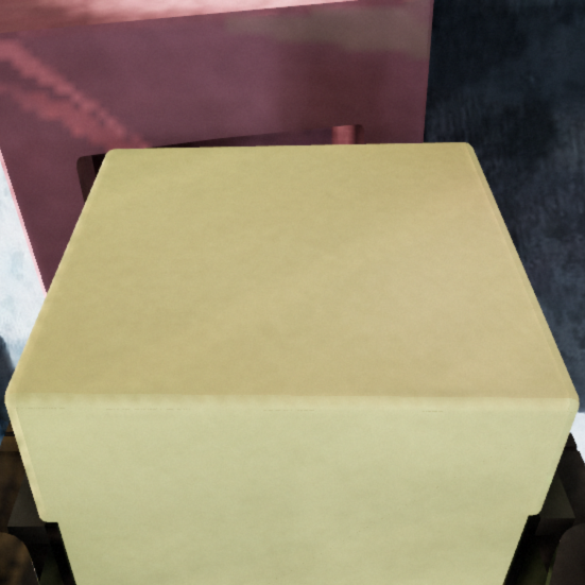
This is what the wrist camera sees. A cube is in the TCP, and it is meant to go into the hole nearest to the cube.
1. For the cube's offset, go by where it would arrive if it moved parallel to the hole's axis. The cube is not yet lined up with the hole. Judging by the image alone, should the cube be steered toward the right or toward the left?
Toward the left
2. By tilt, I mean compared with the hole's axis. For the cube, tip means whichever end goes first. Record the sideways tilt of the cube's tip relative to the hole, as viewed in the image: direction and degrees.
Right, 9°
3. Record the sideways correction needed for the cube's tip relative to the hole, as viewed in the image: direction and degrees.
Left, 9°
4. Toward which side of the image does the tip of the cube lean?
Right
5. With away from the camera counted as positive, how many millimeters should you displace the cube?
14.7 mm
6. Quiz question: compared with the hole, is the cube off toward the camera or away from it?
Toward it
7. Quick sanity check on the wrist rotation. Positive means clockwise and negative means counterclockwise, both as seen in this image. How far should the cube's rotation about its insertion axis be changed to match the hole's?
-3°
